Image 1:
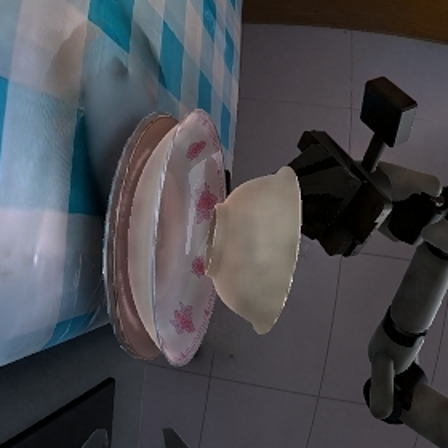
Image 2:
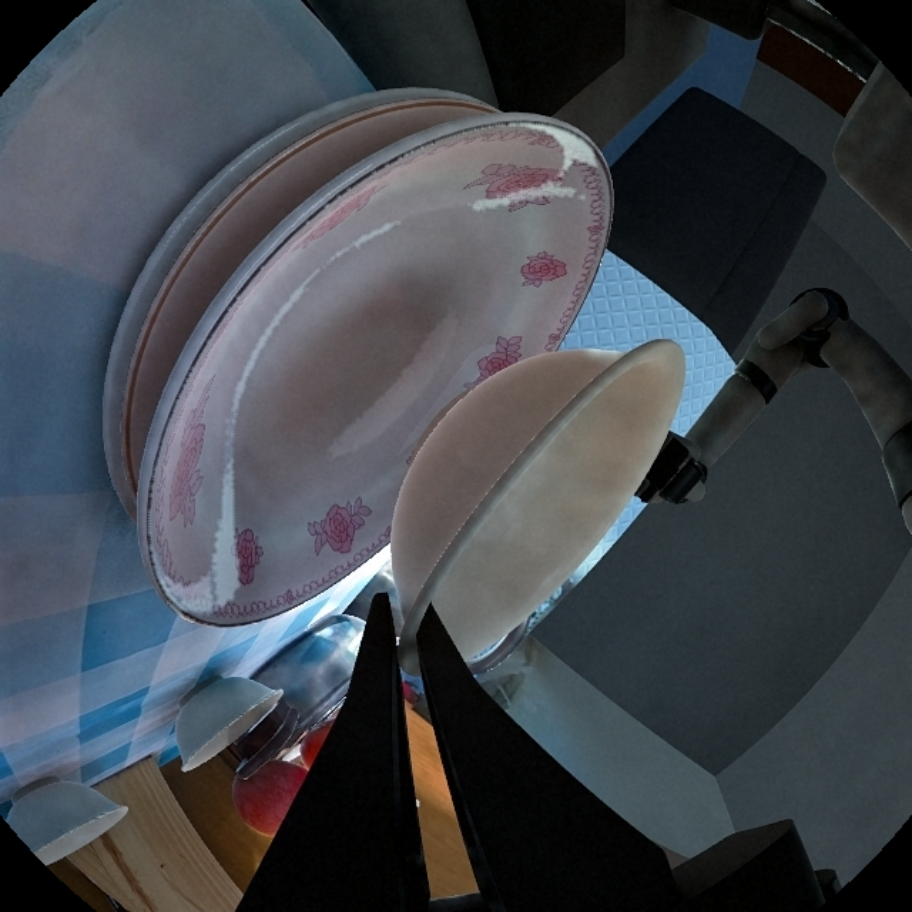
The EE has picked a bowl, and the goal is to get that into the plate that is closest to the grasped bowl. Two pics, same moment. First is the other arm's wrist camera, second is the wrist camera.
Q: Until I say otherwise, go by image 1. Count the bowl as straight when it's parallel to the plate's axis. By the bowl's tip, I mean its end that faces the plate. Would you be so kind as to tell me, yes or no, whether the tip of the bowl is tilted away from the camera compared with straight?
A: No
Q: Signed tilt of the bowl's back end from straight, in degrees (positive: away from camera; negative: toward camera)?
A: +18.9°
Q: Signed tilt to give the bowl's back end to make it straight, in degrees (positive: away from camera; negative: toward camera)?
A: -18.9°
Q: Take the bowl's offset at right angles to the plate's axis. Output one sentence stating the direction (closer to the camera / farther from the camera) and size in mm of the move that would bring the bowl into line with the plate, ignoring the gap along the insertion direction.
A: Move it 10 mm farther from the camera.
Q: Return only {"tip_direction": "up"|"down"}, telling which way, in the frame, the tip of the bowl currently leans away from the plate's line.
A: {"tip_direction": "up"}
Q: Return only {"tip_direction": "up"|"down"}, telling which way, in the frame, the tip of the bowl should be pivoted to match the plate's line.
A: {"tip_direction": "down"}
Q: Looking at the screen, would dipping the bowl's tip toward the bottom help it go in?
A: Yes
